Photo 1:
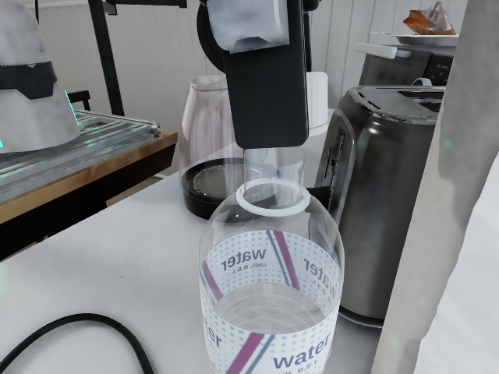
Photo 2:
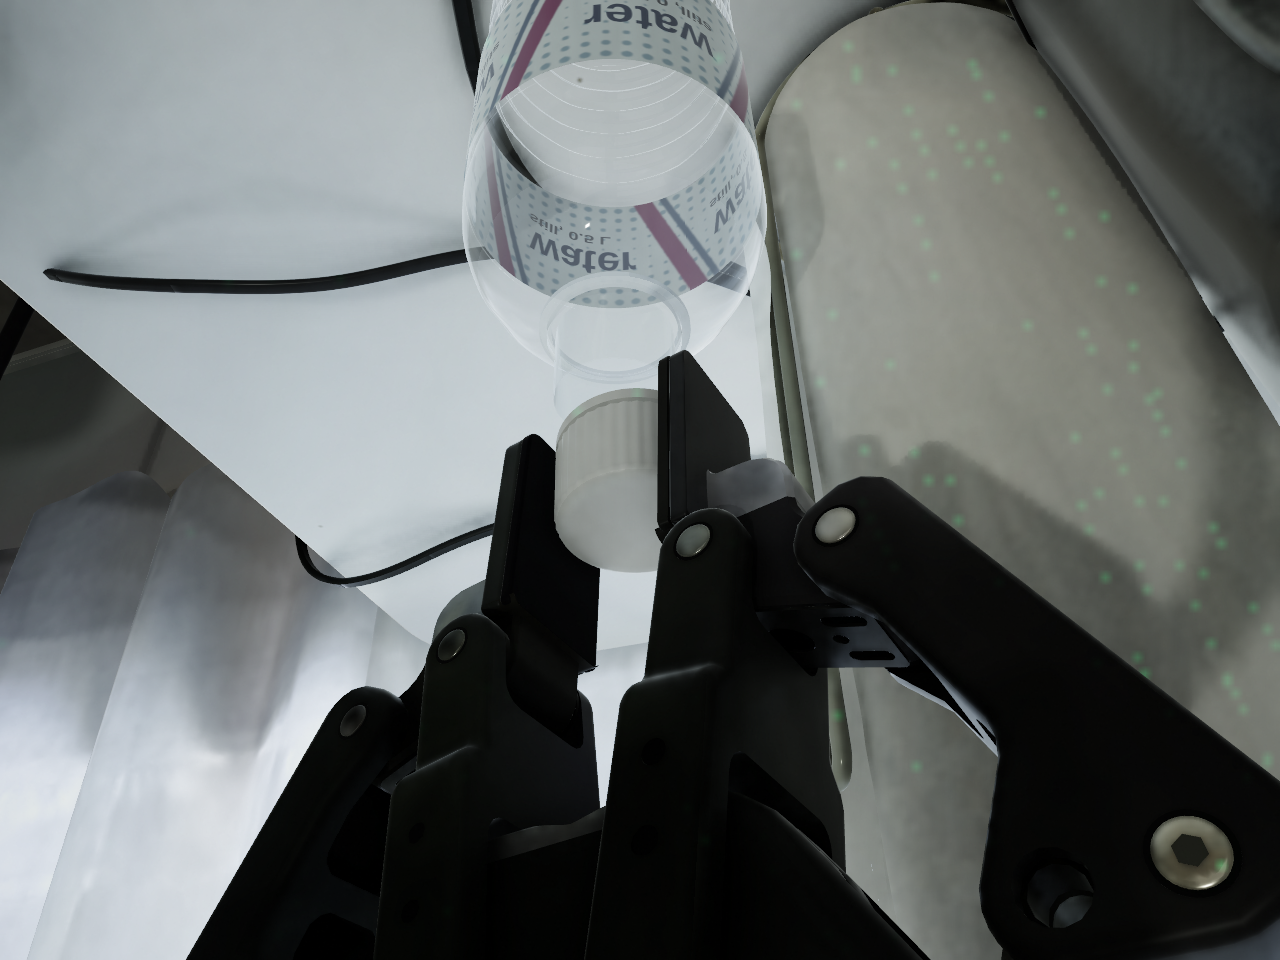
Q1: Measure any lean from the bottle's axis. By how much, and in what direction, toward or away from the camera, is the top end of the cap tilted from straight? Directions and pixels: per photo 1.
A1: 5.2° away from the camera
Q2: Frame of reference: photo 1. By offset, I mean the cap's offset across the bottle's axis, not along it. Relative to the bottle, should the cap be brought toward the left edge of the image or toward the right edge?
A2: It should be brought toward the left edge.
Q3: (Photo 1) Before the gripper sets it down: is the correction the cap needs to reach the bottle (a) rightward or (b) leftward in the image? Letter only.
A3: b
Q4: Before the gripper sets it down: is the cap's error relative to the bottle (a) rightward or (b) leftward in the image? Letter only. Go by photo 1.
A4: a
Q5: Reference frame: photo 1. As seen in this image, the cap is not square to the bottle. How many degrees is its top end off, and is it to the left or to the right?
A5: 5.0 degrees, to the left
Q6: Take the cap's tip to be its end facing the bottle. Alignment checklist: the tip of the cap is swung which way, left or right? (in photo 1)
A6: right
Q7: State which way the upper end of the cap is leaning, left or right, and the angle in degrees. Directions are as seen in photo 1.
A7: Left, 5.0 degrees
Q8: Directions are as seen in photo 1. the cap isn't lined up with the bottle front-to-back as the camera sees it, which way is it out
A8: back, away from the camera
